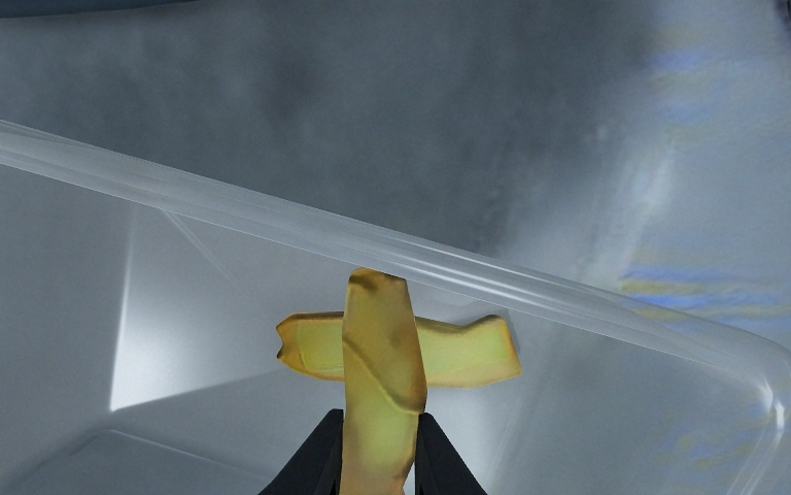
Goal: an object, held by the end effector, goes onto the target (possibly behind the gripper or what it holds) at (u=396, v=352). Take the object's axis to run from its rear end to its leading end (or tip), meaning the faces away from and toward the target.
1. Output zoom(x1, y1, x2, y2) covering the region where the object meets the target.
zoom(200, 95, 600, 495)
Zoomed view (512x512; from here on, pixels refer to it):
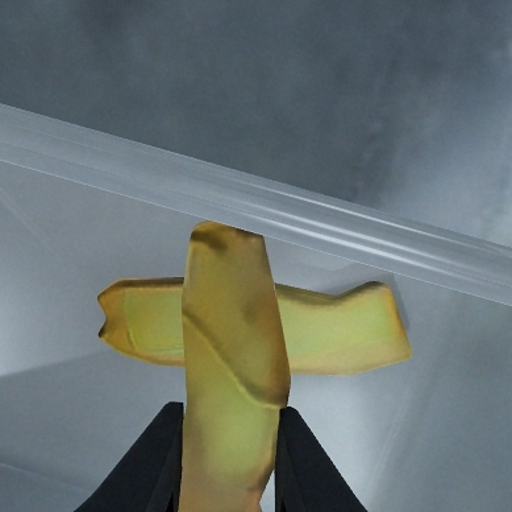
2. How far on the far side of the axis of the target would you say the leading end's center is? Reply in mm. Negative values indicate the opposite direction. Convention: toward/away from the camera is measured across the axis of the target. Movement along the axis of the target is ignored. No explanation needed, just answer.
+2
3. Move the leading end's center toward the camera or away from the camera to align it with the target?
Toward
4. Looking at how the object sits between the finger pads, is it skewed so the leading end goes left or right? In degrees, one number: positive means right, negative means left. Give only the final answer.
-0.2
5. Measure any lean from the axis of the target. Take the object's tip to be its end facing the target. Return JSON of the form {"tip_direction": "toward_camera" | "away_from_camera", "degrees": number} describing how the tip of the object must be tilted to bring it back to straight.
{"tip_direction": "away_from_camera", "degrees": 5.7}
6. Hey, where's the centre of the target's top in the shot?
(250, 330)
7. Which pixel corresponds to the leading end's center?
(231, 415)
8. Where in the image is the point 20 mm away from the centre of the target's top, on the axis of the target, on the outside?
(241, 376)
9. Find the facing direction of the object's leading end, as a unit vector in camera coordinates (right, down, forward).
[-0.01, -0.35, 0.94]
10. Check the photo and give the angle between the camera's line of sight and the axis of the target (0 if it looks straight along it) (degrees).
28.1
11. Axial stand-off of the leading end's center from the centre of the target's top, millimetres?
30 mm
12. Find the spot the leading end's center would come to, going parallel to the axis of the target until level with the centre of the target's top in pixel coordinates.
(248, 336)
